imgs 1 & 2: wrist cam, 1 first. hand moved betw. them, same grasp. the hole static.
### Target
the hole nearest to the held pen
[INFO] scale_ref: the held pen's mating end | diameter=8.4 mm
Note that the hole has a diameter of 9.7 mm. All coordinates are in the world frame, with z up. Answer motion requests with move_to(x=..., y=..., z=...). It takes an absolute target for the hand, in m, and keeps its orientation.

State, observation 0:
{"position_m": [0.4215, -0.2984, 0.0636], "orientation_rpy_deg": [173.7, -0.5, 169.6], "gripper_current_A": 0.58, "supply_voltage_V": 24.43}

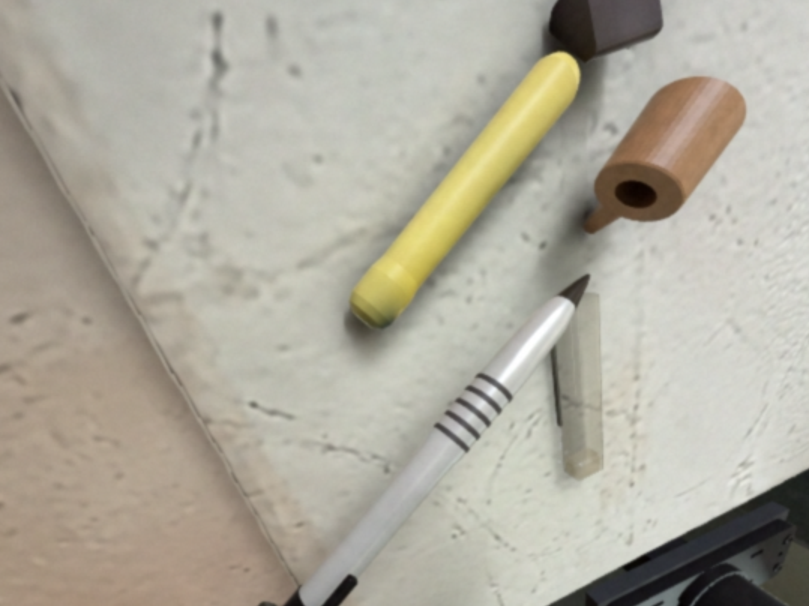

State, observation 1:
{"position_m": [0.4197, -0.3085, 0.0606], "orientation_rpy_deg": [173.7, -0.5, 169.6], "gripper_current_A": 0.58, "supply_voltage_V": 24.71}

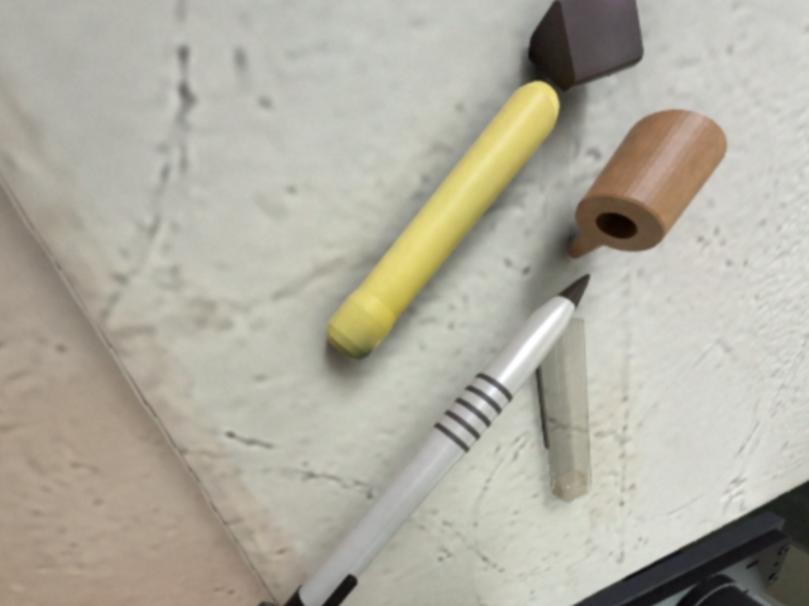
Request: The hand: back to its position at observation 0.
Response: move_to(x=0.4215, y=-0.2984, z=0.0636)

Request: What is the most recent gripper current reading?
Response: 0.58 A

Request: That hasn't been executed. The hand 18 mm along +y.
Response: move_to(x=0.4197, y=-0.2905, z=0.0606)
